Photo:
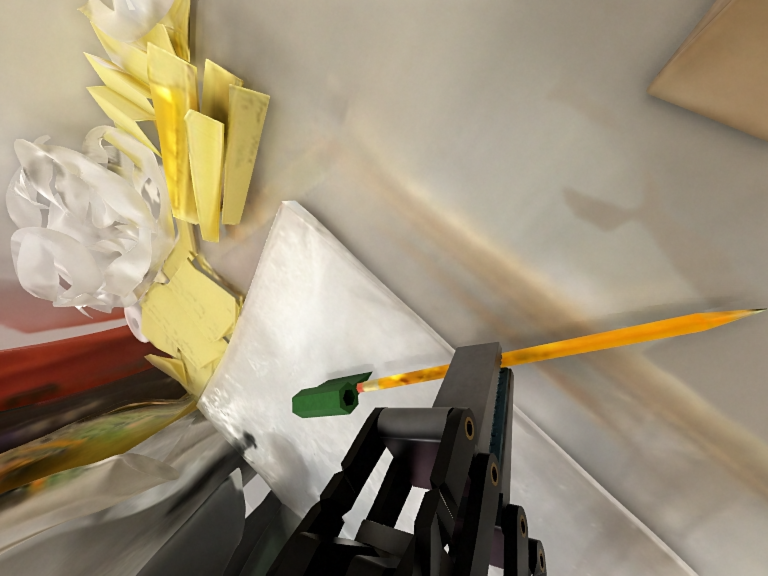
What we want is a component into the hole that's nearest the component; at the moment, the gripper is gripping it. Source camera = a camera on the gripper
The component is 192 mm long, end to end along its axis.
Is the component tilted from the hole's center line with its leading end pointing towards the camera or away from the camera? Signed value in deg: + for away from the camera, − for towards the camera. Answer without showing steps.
-6

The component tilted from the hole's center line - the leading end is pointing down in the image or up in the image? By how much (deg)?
2° down
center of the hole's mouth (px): (349, 397)
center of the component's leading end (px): (358, 388)
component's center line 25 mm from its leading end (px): (389, 382)
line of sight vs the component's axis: 53°
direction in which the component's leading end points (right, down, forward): [-0.83, 0.32, 0.45]
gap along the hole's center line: 9.7 mm
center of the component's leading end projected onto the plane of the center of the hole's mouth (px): (348, 389)
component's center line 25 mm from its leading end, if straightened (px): (387, 383)
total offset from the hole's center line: 5.2 mm
